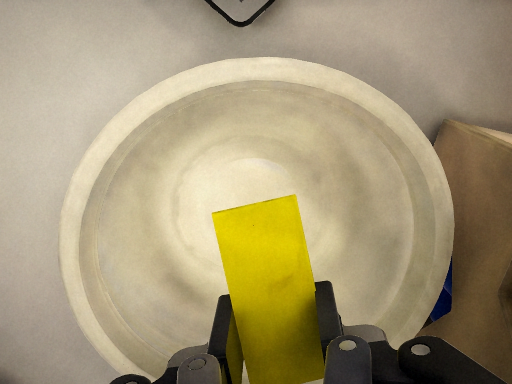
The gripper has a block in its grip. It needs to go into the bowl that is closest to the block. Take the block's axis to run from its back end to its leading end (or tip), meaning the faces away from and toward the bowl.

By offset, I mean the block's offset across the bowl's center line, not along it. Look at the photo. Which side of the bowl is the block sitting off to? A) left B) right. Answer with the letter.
B
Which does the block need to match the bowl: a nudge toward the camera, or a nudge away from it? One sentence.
It needs a nudge away from the camera.
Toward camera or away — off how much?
1 mm toward the camera.
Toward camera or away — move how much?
1 mm away from the camera.
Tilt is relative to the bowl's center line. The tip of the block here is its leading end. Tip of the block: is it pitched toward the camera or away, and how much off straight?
Toward, 5°
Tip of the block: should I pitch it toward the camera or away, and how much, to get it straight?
Away, 5°
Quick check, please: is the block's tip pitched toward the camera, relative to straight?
Yes
